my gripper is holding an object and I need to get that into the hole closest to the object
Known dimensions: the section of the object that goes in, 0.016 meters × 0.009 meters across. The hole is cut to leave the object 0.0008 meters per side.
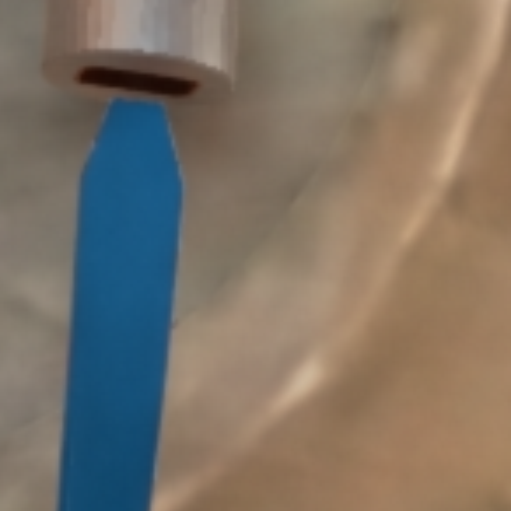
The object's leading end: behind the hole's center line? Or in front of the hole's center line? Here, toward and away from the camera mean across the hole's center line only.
In front

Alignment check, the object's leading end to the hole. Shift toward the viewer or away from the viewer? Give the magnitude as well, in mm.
Away, 3.4 mm

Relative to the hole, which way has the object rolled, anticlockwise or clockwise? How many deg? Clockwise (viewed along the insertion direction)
Anticlockwise, 9 deg

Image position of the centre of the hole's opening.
(137,81)

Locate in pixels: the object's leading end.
(136,103)

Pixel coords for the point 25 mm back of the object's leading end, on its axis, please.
(125,260)

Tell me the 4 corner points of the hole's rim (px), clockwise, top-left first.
(87,65), (201,82), (183,97), (75,82)

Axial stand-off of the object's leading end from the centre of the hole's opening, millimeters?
4.6 mm

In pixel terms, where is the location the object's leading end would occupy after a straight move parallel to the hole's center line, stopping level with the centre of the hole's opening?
(138,75)

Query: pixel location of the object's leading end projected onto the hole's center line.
(135,109)
